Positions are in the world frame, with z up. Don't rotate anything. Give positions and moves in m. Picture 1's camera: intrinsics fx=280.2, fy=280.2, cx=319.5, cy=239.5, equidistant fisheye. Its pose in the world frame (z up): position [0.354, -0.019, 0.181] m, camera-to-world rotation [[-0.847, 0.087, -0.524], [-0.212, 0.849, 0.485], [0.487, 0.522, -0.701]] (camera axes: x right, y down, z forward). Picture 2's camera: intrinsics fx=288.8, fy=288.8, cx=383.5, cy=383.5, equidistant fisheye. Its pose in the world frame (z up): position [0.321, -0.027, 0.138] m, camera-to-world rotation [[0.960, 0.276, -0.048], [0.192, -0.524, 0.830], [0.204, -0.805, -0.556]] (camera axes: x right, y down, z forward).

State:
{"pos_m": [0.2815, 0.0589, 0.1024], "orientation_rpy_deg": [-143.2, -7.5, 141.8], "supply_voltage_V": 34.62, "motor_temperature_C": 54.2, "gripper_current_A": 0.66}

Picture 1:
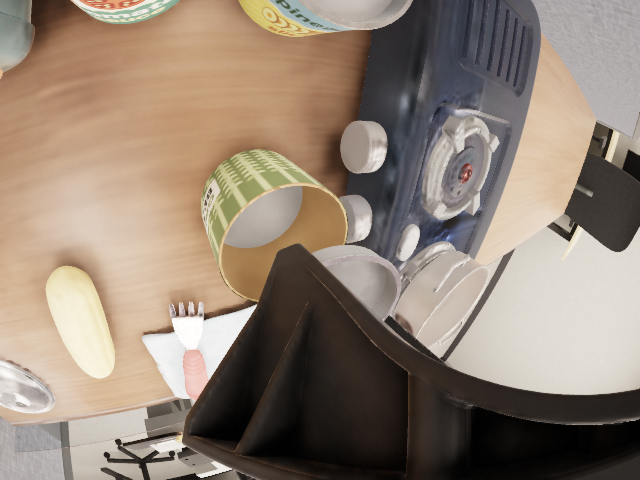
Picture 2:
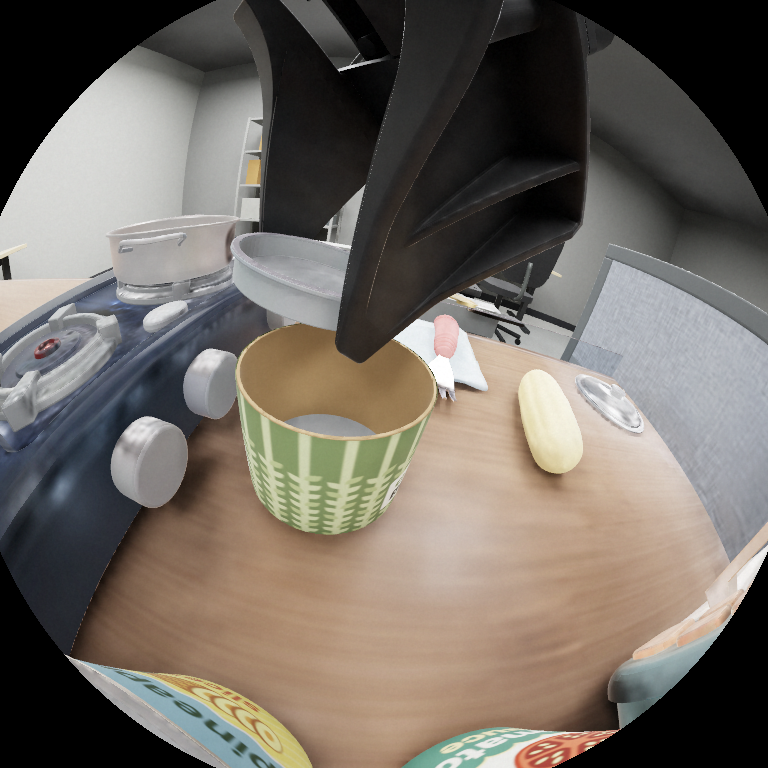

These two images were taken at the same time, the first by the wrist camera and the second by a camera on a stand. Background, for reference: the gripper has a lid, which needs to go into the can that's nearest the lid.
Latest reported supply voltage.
34.62 V
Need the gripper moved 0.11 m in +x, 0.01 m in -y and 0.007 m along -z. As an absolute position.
[0.3915, 0.0489, 0.0954]
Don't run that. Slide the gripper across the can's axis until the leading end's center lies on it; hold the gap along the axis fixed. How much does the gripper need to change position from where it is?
[0.0169, -0.0173, 0.0000]
